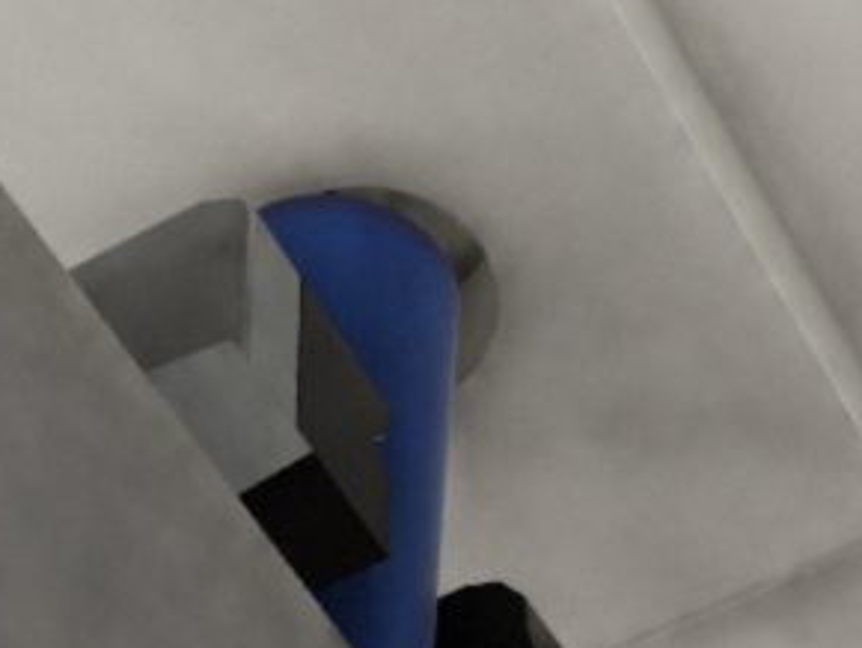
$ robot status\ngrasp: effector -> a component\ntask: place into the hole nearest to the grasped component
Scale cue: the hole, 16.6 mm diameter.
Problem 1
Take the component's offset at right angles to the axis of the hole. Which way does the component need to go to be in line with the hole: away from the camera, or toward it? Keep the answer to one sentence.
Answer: It needs to go away from the camera.

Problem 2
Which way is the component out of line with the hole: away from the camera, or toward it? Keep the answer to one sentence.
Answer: It is out of line toward the camera.

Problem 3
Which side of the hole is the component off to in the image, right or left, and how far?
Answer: Left, 2.3 mm

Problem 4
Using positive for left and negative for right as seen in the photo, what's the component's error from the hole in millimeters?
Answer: +2.3 mm

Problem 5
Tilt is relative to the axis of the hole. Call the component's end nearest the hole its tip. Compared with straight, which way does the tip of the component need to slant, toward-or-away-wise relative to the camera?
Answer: Away from the camera

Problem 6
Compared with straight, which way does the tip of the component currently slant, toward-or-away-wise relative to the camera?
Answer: Toward the camera

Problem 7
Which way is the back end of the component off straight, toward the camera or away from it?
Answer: Away from the camera, by 8°.
